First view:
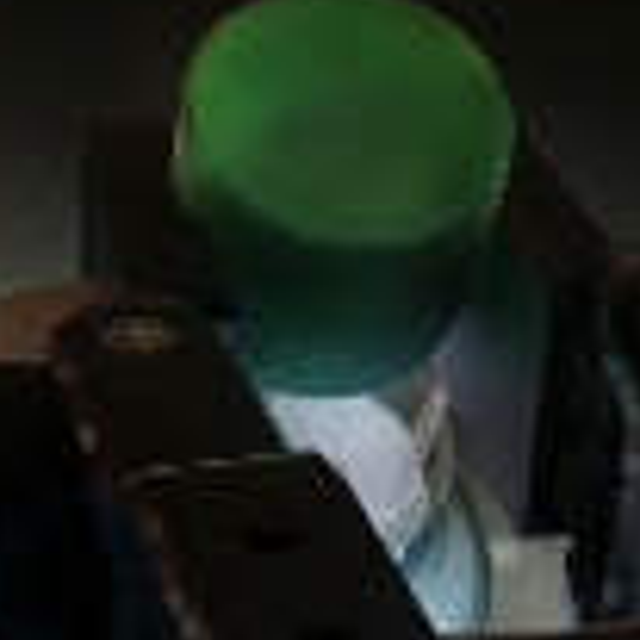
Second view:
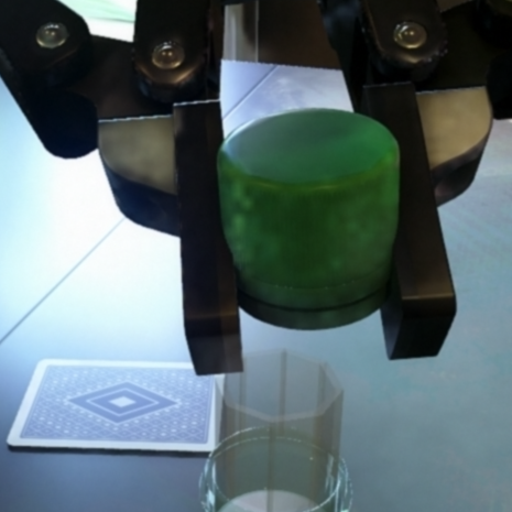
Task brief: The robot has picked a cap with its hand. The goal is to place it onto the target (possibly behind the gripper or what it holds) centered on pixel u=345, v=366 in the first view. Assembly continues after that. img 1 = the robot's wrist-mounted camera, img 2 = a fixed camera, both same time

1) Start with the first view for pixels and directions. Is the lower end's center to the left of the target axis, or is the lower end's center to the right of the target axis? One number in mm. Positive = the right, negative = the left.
-4

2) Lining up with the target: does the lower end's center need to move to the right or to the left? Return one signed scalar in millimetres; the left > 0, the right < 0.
-4

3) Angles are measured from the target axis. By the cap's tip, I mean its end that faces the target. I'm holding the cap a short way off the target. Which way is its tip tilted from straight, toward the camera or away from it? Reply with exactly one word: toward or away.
toward

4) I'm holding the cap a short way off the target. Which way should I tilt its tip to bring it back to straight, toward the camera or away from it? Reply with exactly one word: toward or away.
away

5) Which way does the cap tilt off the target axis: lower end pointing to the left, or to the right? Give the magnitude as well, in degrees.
left, 2°

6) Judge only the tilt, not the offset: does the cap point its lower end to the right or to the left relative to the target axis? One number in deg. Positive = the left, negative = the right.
2
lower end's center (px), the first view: (313, 269)
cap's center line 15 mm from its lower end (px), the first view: (337, 165)
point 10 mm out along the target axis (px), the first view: (355, 321)
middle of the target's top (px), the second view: (279, 382)
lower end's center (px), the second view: (310, 279)
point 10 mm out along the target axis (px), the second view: (280, 329)
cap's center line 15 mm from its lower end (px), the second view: (308, 193)
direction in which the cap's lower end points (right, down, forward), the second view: [0.08, 0.84, 0.54]
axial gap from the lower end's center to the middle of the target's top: 19 mm
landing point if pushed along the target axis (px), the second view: (305, 385)
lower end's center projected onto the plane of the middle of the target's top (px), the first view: (299, 361)
